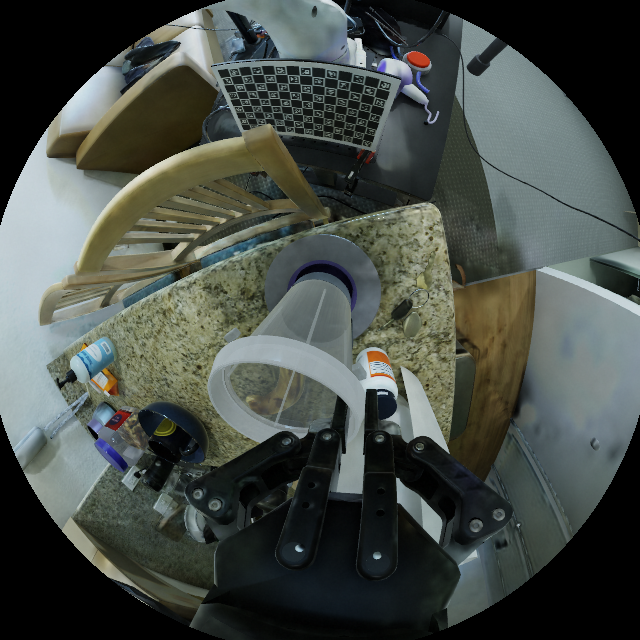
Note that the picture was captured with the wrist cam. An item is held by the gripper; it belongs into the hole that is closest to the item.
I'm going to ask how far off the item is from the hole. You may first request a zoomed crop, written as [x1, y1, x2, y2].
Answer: [230, 210, 490, 470]
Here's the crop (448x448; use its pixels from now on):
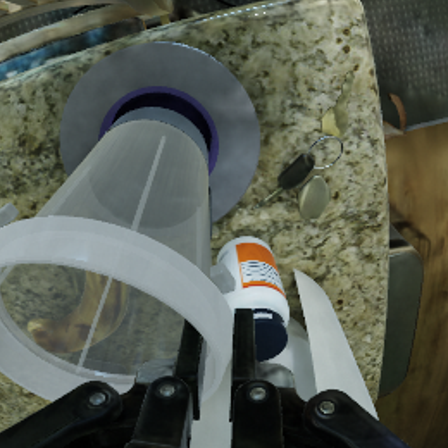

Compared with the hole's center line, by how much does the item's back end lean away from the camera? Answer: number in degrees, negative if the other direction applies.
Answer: +10

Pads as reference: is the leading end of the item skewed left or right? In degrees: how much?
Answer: 0°

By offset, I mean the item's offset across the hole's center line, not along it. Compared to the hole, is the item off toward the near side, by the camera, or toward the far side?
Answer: Toward the far side, 4 mm.

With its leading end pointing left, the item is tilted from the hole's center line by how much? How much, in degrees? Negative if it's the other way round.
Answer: -1
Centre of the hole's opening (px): (157, 146)
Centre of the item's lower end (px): (155, 156)
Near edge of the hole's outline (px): (174, 94)
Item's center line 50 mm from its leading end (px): (141, 196)
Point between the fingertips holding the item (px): (220, 327)
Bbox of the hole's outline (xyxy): [104, 92, 212, 196]
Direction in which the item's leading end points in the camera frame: [0.16, -0.52, 0.84]
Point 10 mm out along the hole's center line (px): (156, 150)

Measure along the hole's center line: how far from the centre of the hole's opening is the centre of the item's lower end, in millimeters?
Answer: Can't tell exactly at this size: about 0 to 21 mm. A closer look would settle it.
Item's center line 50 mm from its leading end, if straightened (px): (146, 183)
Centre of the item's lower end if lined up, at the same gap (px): (156, 149)
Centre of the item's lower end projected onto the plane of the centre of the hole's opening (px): (156, 152)
